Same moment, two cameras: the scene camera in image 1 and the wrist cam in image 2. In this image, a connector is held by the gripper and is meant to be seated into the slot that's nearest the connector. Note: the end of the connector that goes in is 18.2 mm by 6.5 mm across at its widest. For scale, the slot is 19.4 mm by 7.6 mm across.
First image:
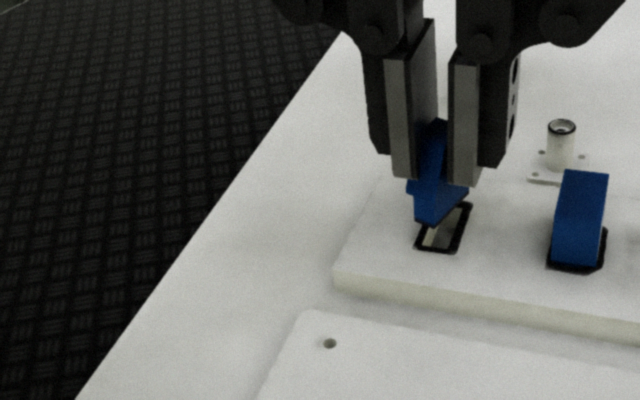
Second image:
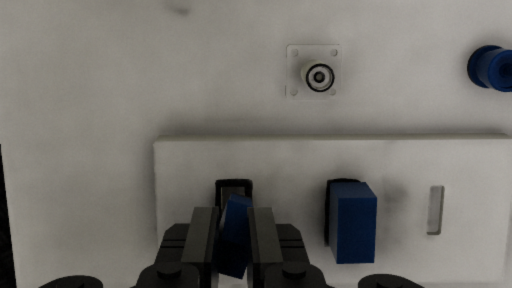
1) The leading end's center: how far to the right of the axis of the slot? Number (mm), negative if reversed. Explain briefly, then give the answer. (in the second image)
Leading end at (232, 220), slot at (233, 215)
Gap along the axis ≈ 6.2 mm
Pushed straight in, it lands at (232, 213)
Its miss has a component of 0.6 px to the left
Scale that way ≈ 3.1 px/mm
Offset = 0.6 / 3.1 = 0.2 mm
Answer: -0.2
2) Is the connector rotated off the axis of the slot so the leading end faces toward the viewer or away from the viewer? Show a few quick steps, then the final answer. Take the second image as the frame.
If it were straight, the connector would be seen about 22° from end-on
It's seen about 23° from end-on
Its rear end leans 23 - 22 = 1° away from the viewer, so its leading end points toward the viewer
Answer: toward
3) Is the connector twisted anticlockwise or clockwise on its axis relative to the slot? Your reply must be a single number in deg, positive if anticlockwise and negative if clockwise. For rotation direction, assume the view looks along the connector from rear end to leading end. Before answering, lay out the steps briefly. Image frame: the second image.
Across its leading end, its midline runs from (222, 218) to (242, 223)
Matched to the slot, that would run from (221, 221) to (242, 220)
So it's rolled about 18° clockwise
Answer: -18
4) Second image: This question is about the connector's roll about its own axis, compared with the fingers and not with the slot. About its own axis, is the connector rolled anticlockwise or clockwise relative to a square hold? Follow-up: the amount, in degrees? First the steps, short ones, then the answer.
Across its leading end, its midline runs from (222, 218) to (242, 223)
Square in the fingers, that would run from (221, 221) to (242, 220)
So it's rolled about 18° clockwise
Answer: clockwise, 18°
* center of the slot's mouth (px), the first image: (442, 225)
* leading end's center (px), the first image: (442, 206)
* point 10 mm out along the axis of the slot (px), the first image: (442, 197)
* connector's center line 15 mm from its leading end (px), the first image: (441, 163)
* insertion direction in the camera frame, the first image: [0.10, 0.79, 0.60]
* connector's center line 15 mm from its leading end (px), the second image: (232, 242)
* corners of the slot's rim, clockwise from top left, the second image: (220, 186), (244, 186), (245, 243), (221, 243)
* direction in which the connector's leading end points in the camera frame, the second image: [-0.04, -0.27, 0.96]
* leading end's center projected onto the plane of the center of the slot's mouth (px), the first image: (442, 224)
